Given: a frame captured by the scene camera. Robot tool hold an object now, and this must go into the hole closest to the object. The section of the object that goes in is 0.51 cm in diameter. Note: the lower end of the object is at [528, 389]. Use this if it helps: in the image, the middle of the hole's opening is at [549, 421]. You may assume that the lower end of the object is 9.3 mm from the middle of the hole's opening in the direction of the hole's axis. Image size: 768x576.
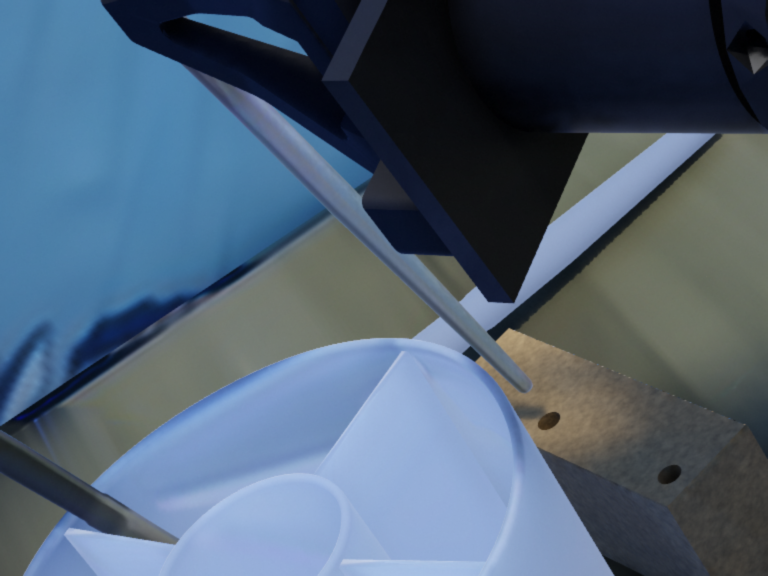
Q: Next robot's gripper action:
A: Swing the object's top 9.6° right, pivoting on its leading end. Move the object 2.2 mm toward the camera. Then guide it straight in.
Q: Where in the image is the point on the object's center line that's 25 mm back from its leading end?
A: [466, 326]
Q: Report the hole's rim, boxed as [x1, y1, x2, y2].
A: [537, 411, 560, 430]
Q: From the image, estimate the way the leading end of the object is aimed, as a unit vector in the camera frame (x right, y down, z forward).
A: [0.59, 0.59, 0.54]
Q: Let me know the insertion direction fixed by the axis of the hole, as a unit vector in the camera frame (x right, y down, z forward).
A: [0.47, 0.71, 0.53]
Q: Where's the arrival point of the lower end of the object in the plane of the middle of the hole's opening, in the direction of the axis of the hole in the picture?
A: [545, 416]
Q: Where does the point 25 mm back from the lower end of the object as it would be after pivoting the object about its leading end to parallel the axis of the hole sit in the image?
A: [480, 314]
